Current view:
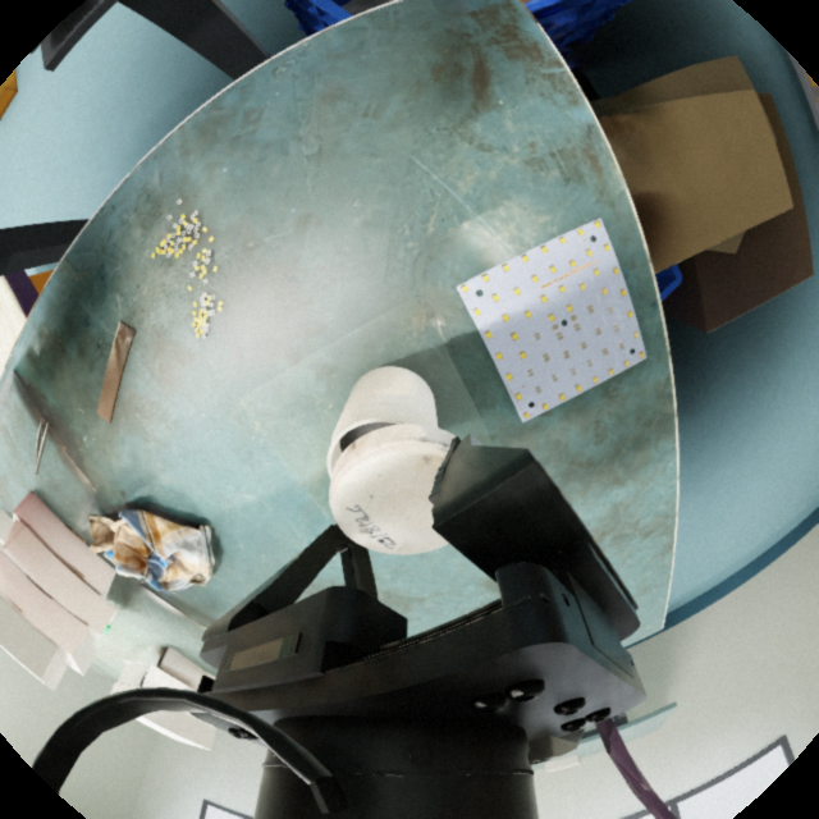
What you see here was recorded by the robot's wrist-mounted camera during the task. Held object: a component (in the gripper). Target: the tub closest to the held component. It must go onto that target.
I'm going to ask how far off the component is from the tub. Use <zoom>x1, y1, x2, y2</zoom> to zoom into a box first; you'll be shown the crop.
<zoom>210, 330, 530, 650</zoom>
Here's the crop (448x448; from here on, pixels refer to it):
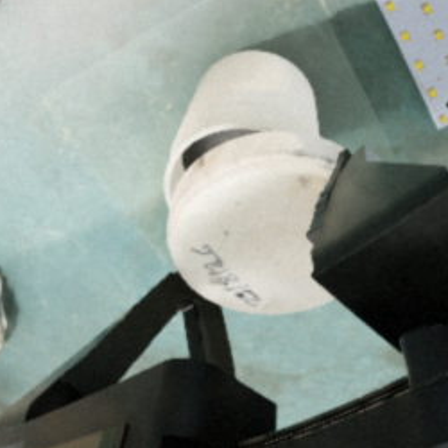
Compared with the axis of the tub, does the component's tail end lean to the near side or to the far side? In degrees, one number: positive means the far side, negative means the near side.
5
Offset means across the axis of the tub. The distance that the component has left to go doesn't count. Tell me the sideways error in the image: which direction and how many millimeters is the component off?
Right, 11 mm
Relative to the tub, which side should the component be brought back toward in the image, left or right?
Left
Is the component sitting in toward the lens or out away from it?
in
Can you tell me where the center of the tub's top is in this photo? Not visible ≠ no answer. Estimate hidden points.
(242, 194)
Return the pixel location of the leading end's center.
(274, 215)
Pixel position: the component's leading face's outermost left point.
(170, 212)
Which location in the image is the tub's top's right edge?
(322, 201)
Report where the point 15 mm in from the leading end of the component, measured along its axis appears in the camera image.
(278, 251)
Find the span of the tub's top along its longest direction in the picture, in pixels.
159 px
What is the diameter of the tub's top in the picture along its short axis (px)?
129 px
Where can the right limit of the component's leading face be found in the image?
(373, 216)
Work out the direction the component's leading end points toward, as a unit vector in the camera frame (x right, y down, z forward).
[-0.08, -0.51, 0.85]
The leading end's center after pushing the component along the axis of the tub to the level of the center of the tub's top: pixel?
(275, 187)
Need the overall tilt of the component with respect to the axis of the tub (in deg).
8°
